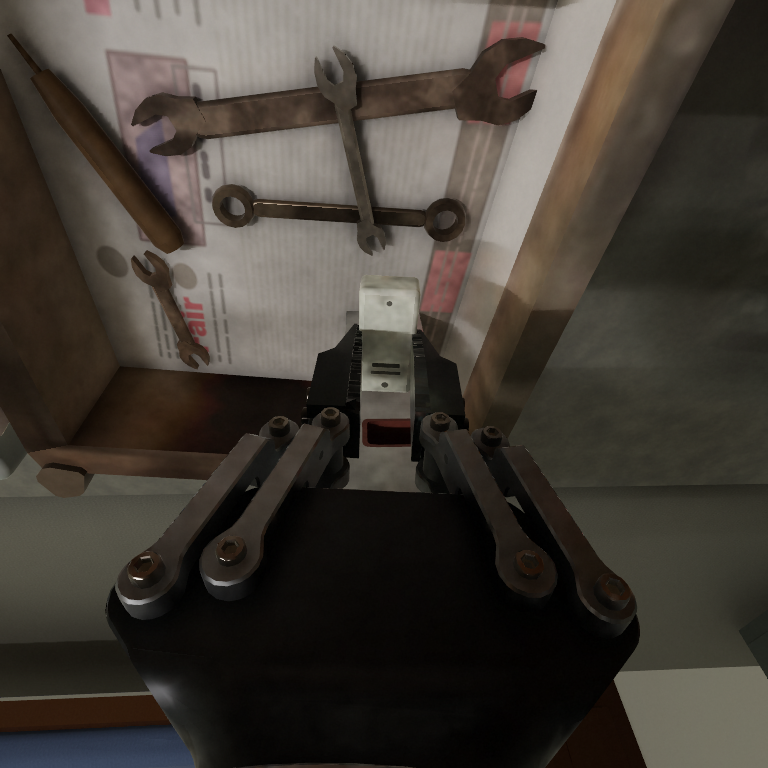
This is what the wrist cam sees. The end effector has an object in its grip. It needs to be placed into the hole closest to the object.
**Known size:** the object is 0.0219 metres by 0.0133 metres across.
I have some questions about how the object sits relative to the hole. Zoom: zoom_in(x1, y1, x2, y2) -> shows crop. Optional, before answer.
zoom_in(250, 230, 500, 480)
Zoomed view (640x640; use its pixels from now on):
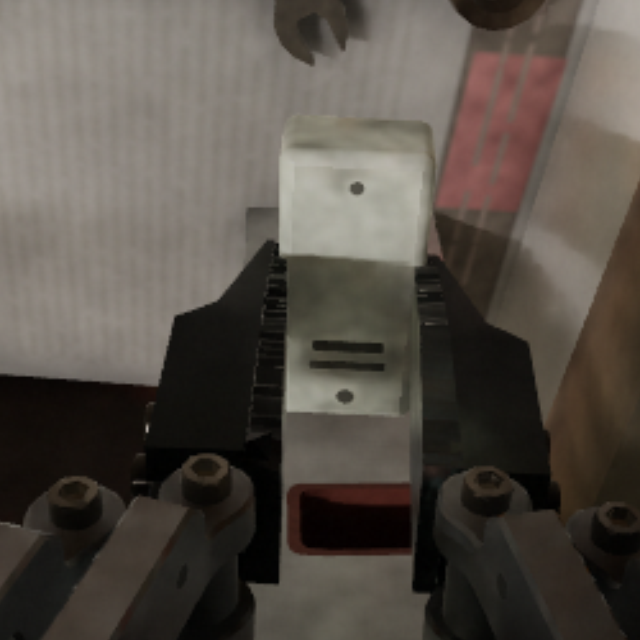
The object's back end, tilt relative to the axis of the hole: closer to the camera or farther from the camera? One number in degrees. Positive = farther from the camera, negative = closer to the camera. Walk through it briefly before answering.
If it were straight, the object would be seen about 50° from end-on
It's seen about 50° from end-on
Its back end leans 50 - 50 = 0°
Answer: 0
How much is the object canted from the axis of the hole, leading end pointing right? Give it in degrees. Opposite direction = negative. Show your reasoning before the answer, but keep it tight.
Leading end at [344, 393]
30 mm back along its center line: [353, 241]
If it were straight, that would be at [351, 242]
The difference has a component of 1.2 px right
At about 6.62 px/mm, that's 1.2 / 6.62 = 0.2 mm
Its back end leans asin(0.2 / 30) = 0° that way
Answer: 0
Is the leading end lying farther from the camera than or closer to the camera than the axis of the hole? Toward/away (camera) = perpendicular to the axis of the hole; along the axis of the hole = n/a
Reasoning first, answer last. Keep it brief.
Leading end at [344, 393], hole at [365, 517]
Gap along the axis ≈ 23.6 mm
Pushed straight in, it lands at [339, 492]
Its miss has a component of 23.7 px farther from the camera
Scale that way ≈ 4.02 px/mm
Offset = 23.7 / 4.02 = 5.9 mm
Answer: farther
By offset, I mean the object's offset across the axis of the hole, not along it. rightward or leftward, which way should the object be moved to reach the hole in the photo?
rightward
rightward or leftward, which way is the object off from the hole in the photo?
leftward
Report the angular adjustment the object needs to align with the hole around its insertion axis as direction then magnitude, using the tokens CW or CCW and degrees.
CCW 4
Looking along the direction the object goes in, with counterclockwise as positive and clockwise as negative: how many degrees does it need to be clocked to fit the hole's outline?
4°
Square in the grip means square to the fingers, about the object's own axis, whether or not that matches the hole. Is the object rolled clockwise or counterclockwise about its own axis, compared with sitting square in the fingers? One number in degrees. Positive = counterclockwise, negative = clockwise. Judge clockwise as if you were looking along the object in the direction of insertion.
1
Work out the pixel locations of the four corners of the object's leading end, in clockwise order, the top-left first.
[282, 366], [407, 372], [409, 421], [277, 415]
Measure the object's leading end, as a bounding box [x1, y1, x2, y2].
[277, 366, 409, 421]
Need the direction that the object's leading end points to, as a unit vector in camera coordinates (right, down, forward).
[-0.04, 0.77, 0.64]
